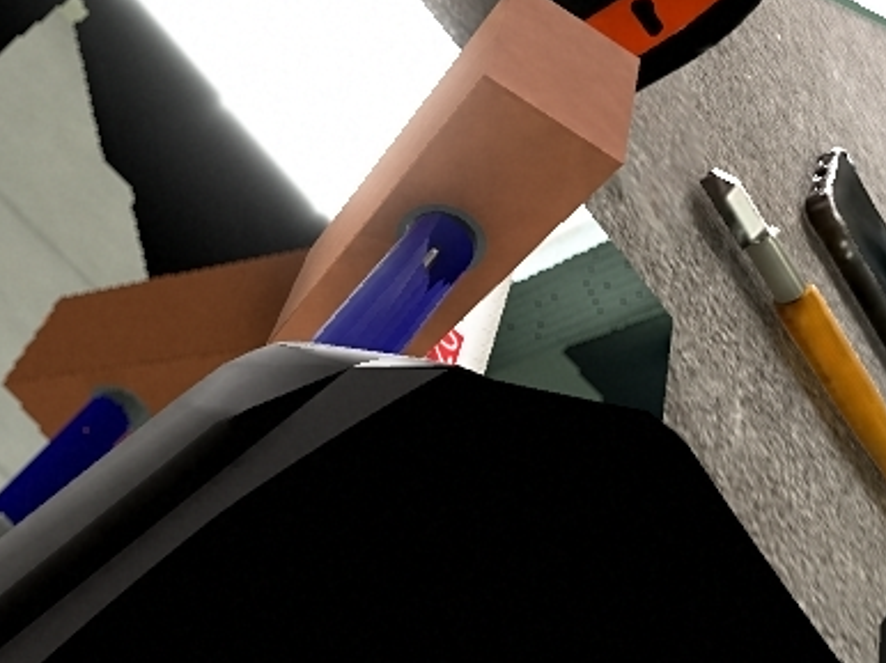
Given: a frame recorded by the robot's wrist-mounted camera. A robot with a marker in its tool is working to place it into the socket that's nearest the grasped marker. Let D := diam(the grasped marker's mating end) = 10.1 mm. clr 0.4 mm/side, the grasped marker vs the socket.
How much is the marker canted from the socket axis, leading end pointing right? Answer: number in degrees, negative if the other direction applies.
+13
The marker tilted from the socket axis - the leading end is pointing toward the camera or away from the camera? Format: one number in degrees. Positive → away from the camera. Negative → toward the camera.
+4
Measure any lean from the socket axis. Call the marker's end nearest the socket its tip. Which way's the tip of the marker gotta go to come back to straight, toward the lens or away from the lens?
Toward
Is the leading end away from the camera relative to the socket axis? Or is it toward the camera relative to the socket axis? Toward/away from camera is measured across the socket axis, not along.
Toward
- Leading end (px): (441, 244)
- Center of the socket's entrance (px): (440, 241)
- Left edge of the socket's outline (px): (405, 230)
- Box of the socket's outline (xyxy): [404, 211, 477, 269]
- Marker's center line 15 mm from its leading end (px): (398, 296)
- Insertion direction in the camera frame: [0.33, -0.68, 0.65]
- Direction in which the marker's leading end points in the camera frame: [0.53, -0.55, 0.65]
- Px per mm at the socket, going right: 6.8
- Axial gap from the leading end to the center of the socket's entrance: 3 mm
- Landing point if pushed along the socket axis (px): (445, 233)
